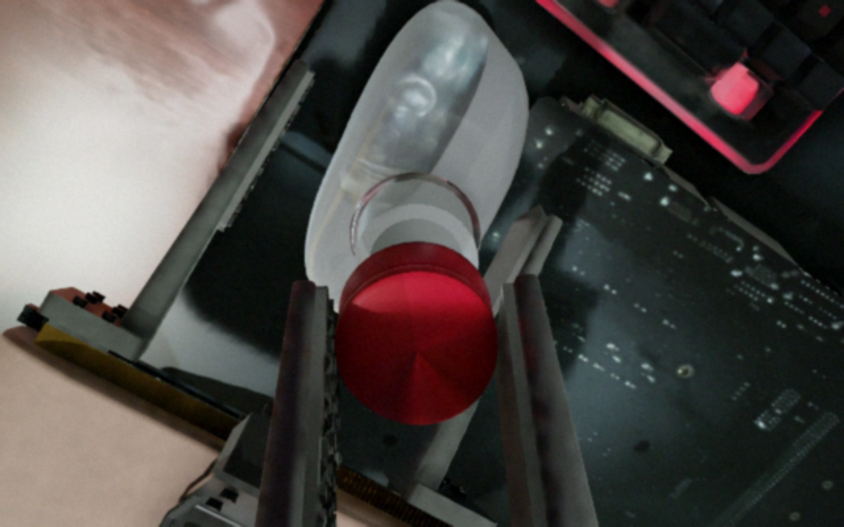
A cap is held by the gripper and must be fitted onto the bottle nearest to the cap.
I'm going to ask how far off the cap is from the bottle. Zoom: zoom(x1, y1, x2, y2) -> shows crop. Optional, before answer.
zoom(270, 160, 570, 460)
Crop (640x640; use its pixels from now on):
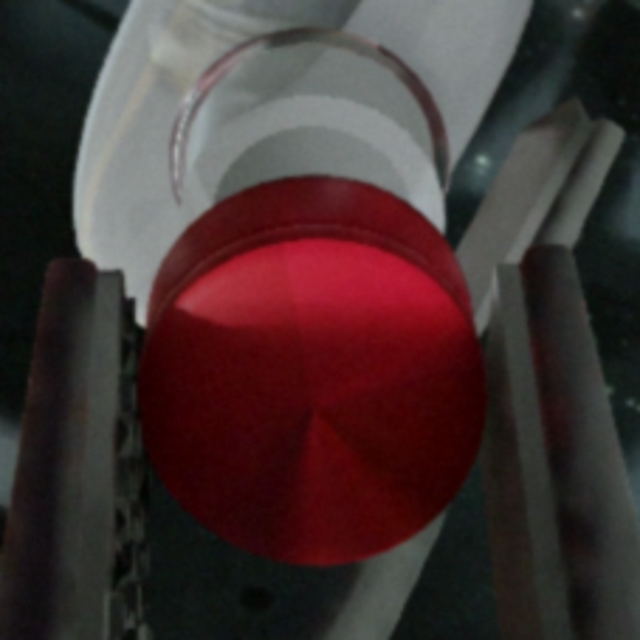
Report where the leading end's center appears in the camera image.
(311, 332)
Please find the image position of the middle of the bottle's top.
(312, 222)
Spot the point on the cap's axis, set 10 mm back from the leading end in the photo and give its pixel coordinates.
(313, 373)
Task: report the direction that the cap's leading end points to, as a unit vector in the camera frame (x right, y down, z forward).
[-0.02, -0.30, 0.95]
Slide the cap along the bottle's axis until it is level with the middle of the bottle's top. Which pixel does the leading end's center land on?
(310, 304)
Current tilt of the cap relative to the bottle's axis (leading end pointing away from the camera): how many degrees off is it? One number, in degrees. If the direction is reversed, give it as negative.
3
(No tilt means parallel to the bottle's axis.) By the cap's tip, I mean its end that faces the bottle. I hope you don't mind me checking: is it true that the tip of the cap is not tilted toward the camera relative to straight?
Yes
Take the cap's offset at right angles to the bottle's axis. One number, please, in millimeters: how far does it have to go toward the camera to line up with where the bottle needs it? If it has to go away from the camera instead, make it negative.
+8.3 mm
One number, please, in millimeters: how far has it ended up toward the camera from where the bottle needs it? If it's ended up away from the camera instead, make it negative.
-8.3 mm
